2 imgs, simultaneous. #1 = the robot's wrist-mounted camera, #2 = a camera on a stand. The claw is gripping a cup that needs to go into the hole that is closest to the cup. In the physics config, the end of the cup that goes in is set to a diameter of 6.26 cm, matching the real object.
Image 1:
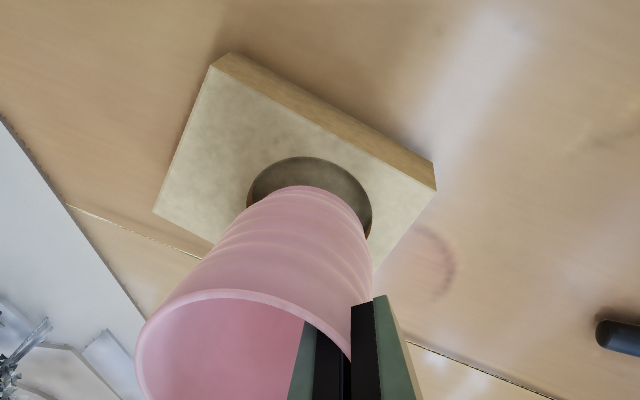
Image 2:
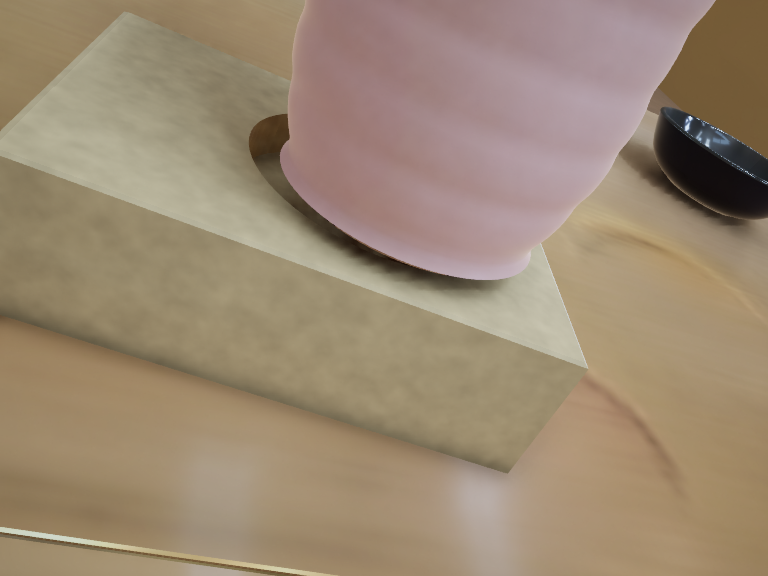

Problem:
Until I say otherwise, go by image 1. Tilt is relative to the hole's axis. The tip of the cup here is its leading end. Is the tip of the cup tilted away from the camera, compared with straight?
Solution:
Yes

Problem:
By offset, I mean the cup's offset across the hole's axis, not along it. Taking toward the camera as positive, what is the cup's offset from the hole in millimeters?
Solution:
-11 mm

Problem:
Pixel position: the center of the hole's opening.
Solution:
[308, 215]

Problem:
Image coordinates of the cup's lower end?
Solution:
[306, 237]

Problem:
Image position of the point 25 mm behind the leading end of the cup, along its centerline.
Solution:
[296, 265]

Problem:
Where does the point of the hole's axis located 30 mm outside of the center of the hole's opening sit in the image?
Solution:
[296, 249]

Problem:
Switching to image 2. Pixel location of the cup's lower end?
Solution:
[405, 205]

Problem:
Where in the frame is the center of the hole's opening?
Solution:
[379, 186]

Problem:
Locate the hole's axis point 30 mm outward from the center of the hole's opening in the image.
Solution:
[436, 70]

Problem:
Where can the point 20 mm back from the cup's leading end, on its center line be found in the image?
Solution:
[443, 125]

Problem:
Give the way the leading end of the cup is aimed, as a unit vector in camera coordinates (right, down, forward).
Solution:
[-0.38, 0.79, 0.48]

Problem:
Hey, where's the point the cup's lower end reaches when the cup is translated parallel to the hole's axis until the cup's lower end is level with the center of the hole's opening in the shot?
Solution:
[400, 215]

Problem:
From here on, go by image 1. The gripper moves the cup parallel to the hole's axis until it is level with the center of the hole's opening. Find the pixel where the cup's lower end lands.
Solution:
[307, 235]
